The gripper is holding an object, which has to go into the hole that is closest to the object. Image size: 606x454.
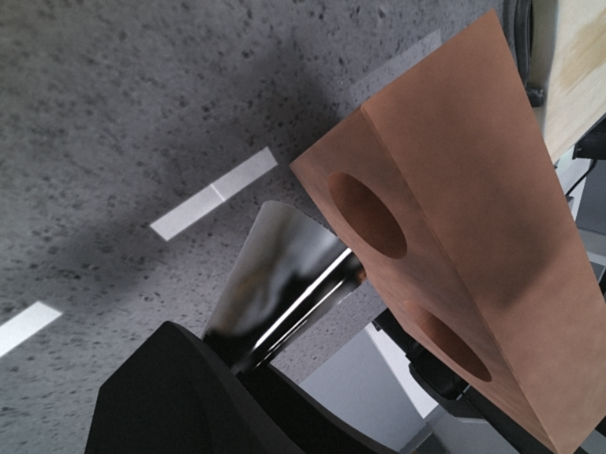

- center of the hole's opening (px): [362, 216]
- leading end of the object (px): [311, 244]
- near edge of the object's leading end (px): [324, 225]
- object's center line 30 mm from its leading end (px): [252, 322]
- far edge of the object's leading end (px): [303, 254]
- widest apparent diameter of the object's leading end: 128 px
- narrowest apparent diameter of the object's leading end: 36 px
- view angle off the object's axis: 74 degrees
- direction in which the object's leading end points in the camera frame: [0.59, -0.74, 0.31]
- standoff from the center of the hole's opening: 24.4 mm
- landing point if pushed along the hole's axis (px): [365, 200]
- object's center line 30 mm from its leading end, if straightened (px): [238, 302]

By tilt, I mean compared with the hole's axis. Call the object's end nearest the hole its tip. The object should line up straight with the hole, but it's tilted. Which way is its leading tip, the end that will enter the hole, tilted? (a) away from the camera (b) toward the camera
a

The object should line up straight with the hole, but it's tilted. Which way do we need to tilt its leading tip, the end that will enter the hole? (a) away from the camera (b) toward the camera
b

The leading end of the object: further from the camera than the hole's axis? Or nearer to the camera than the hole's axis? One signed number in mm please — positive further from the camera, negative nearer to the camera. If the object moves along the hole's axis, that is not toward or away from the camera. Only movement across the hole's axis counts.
-12.4

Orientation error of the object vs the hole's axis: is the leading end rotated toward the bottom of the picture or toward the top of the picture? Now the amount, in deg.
up, 14 degrees

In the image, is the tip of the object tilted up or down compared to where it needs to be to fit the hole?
up
